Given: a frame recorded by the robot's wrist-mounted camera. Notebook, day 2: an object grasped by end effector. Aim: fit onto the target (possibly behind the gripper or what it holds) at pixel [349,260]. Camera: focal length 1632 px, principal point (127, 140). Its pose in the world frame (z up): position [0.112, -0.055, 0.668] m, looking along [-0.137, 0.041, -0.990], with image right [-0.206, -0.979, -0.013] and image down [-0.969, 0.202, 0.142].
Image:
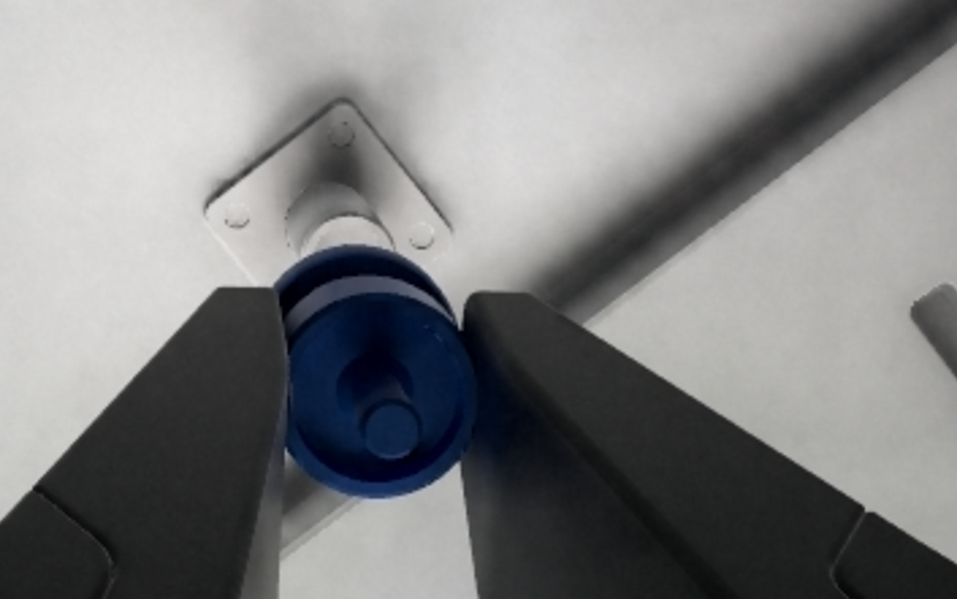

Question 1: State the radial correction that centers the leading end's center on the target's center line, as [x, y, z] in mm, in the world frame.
[0.8, -2.5, 0.0]

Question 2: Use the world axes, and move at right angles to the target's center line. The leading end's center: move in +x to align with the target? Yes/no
Yes

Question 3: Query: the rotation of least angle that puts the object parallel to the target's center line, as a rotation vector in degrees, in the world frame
[1, -2, 0]

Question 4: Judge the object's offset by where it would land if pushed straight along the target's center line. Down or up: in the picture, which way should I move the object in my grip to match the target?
up

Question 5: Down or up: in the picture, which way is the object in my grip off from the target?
down

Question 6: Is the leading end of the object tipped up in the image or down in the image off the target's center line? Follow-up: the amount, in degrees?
Down, 2°

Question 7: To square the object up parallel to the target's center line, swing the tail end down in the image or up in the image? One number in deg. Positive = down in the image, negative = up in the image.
2
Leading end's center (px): (353, 342)
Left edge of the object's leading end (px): (252, 341)
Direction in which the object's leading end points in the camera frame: [0.04, -0.11, 0.99]

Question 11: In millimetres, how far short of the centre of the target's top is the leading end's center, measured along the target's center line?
Can't tell exactly when looking along the axis: about 17 to 32 mm. A look from the side would help.
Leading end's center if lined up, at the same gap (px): (385, 325)
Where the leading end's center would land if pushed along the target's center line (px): (321, 275)
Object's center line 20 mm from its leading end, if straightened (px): (395, 430)
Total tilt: 2°
